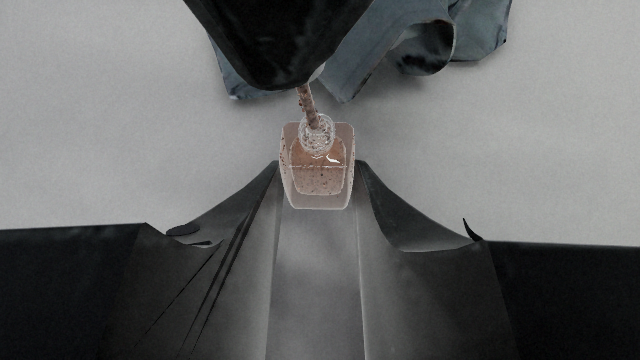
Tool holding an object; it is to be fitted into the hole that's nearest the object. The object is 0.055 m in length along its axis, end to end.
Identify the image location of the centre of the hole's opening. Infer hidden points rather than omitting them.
(316, 125)

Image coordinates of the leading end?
(313, 126)

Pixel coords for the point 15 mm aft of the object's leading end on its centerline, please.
(303, 92)

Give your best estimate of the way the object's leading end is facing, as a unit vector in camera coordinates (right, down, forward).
[0.17, 0.45, 0.88]

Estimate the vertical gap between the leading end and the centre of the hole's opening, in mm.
2.8 mm

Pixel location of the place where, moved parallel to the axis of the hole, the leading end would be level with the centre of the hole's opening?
(314, 131)

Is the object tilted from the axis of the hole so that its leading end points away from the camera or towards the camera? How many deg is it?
Towards, 0.4°

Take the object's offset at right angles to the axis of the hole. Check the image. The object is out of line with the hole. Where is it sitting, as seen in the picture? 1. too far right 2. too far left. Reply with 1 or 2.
2

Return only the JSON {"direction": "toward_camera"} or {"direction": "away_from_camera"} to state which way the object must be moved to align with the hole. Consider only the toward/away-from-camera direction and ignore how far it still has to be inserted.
{"direction": "away_from_camera"}

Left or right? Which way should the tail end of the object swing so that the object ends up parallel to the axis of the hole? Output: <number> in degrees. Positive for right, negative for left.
9.9

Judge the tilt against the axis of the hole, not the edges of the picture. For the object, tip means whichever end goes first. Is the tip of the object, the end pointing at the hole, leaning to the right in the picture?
Yes
